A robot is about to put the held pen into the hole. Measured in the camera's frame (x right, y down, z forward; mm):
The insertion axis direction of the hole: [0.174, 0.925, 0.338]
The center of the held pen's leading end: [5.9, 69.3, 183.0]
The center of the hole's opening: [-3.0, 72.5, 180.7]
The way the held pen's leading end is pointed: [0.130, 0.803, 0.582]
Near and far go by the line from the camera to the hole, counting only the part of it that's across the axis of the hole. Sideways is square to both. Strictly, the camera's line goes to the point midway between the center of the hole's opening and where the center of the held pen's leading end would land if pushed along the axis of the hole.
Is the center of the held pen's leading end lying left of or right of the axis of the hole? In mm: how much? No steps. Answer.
9.5 mm right

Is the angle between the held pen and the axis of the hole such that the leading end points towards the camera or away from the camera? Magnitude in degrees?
16 degrees away

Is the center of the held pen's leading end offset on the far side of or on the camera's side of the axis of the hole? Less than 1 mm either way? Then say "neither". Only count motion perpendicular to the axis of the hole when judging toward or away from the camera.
Far side
